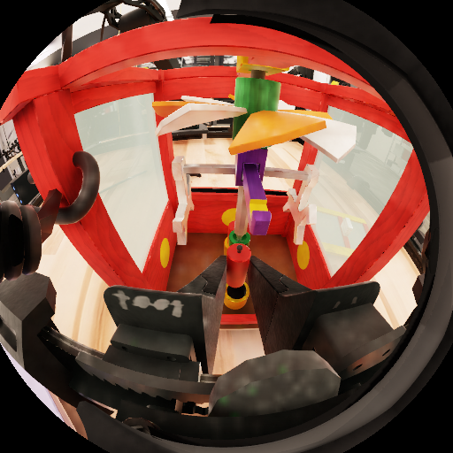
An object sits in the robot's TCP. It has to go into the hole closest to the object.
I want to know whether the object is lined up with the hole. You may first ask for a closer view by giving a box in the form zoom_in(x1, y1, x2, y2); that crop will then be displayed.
zoom_in(180, 210, 280, 310)
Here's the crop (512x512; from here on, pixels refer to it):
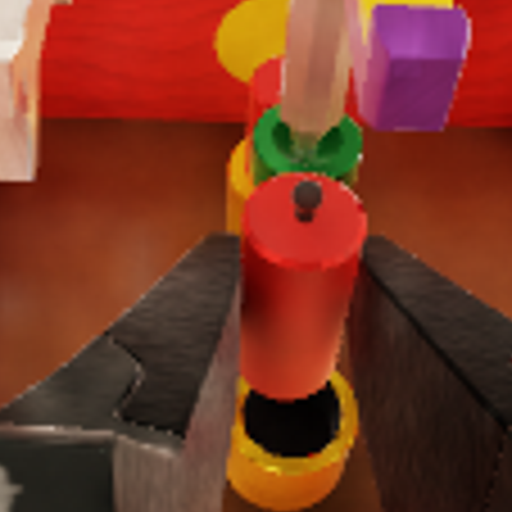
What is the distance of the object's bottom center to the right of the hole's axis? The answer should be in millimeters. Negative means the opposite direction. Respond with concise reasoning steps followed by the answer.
Bottom at (284, 357), hole at (292, 411)
Gap along the axis ≈ 12.9 mm
Pushed straight in, it lands at (278, 397)
Its miss has a component of 16.6 px left
Scale that way ≈ 6.65 px/mm
Offset = 16.6 / 6.65 = 2.5 mm
Answer: -2.5
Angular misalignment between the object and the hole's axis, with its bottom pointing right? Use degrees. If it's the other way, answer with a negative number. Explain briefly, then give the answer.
Bottom at (284, 357)
30 mm back along its center line: (303, 226)
If it were straight, that would be at (305, 232)
The difference has a component of 2.7 px left
At about 8.88 px/mm, that's 2.7 / 8.88 = 0.3 mm
Its upper end leans asin(0.3 / 30) = 1° that way, so its bottom points right
Answer: 1
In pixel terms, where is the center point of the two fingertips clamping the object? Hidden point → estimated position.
(291, 275)
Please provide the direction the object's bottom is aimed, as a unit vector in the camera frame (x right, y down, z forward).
[-0.03, 0.73, 0.68]
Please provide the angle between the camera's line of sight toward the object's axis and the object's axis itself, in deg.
30 deg
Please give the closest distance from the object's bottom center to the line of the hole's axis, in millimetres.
3.2 mm
